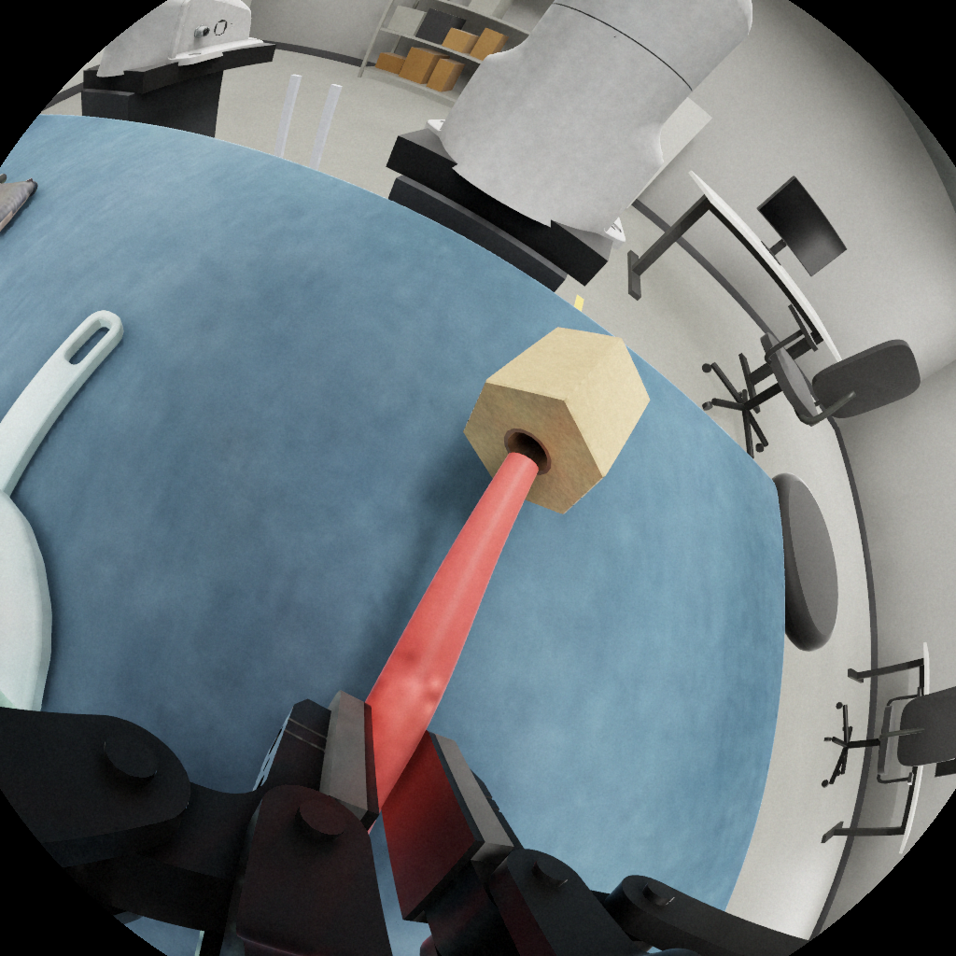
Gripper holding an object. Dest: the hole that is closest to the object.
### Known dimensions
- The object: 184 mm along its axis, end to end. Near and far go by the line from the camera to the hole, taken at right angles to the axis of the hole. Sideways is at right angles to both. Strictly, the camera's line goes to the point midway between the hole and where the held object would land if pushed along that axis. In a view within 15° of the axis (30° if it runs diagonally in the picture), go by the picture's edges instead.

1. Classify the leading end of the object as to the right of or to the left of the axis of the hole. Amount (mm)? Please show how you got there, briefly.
Leading end at (522, 462), hole at (527, 452)
Gap along the axis ≈ 3.2 mm
Pushed straight in, it lands at (529, 455)
Its miss has a component of 3.7 px right
Scale that way ≈ 4.23 px/mm
Offset = 3.7 / 4.23 = 0.9 mm
Answer: right, 0.9 mm
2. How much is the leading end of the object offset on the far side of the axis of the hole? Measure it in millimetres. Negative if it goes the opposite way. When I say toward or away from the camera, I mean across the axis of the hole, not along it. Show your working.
Leading end at (522, 462), hole at (527, 452)
Gap along the axis ≈ 3.2 mm
Pushed straight in, it lands at (529, 455)
Its miss has a component of 0.4 px to the far side
Scale that way ≈ 2.81 px/mm
Offset = 0.4 / 2.81 = 0.1 mm
Answer: 0.1
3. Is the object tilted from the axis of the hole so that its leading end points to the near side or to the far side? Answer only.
near side
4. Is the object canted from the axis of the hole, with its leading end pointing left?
yes
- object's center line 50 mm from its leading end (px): (415, 661)
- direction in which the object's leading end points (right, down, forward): [0.46, -0.82, 0.34]
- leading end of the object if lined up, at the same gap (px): (520, 459)
